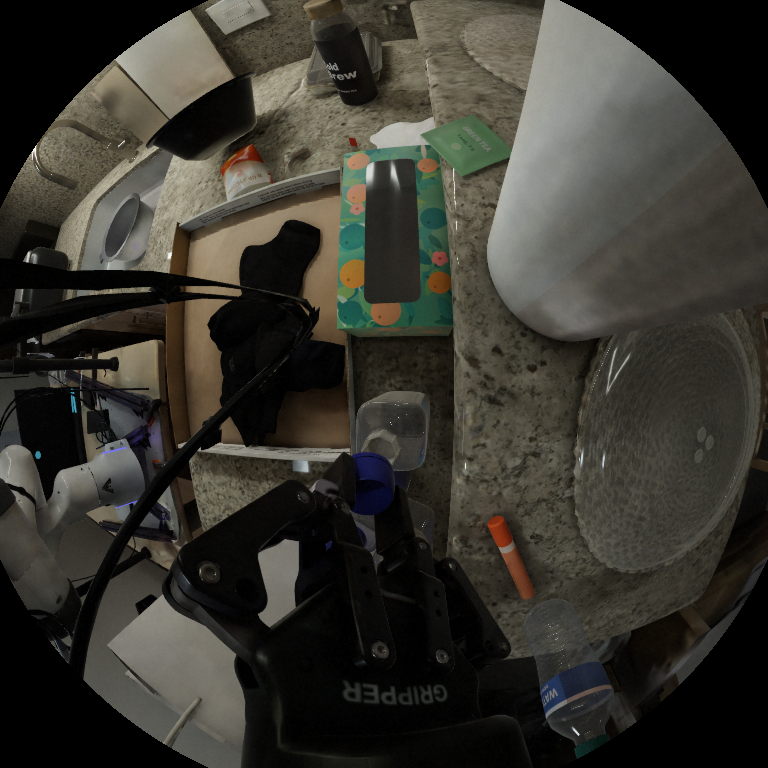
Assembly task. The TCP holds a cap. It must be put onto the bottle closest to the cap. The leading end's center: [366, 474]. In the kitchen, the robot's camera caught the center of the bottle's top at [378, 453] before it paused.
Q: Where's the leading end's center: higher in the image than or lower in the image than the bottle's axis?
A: Lower
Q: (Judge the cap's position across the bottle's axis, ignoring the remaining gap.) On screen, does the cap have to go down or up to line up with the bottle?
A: Up
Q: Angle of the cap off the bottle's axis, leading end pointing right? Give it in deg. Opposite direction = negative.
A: -15
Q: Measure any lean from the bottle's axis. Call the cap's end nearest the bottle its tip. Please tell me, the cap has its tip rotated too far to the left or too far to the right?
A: Too far to the left.
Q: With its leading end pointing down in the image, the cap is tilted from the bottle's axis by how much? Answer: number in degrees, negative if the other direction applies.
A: -16
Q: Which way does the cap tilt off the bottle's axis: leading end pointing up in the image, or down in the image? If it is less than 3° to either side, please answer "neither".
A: Up
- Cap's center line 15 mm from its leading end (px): [367, 490]
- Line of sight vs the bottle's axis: 20°
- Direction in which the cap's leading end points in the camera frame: [-0.09, -0.32, 0.94]
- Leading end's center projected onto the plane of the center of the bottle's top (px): [378, 455]
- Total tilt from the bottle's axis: 22°
